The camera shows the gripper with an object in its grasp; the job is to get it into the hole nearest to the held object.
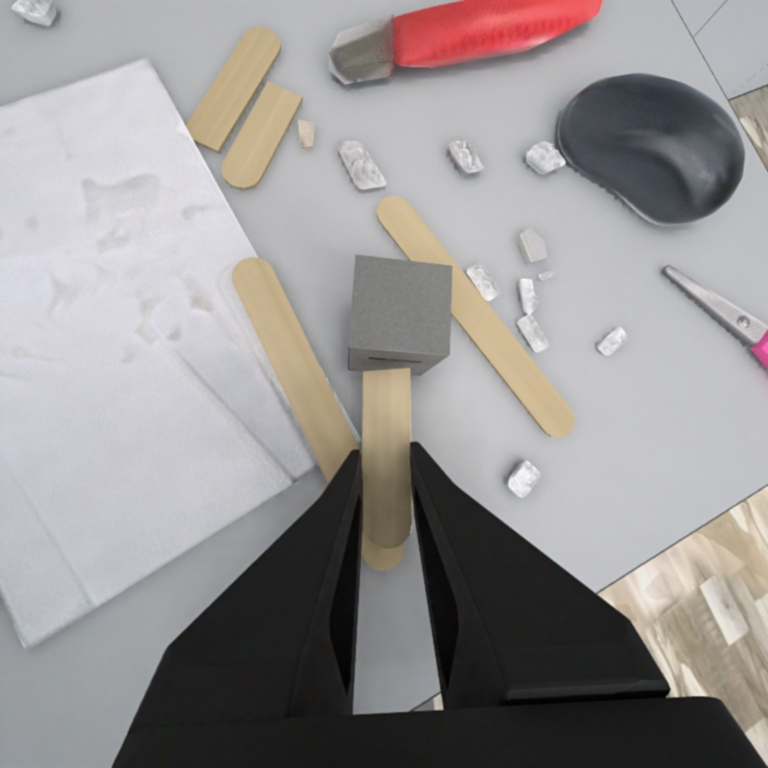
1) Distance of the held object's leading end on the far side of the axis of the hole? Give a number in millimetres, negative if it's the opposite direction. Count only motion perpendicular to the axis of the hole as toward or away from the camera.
3
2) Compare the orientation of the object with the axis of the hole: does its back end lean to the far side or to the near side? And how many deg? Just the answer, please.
2° to the near side
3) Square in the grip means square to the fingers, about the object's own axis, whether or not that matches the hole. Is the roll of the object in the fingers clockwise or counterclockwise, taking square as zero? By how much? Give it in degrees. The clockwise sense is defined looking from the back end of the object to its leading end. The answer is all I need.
18° counterclockwise
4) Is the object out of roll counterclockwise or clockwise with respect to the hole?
Counterclockwise
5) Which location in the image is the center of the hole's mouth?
(395, 360)
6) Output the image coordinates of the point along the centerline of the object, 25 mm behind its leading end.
(386, 434)
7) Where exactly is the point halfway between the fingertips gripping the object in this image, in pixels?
(385, 458)
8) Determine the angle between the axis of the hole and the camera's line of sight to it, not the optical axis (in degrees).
77
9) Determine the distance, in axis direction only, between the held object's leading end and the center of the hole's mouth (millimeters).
4
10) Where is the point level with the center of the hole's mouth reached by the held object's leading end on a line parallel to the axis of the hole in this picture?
(386, 361)
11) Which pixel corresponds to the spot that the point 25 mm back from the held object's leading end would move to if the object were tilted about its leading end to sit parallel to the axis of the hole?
(382, 434)
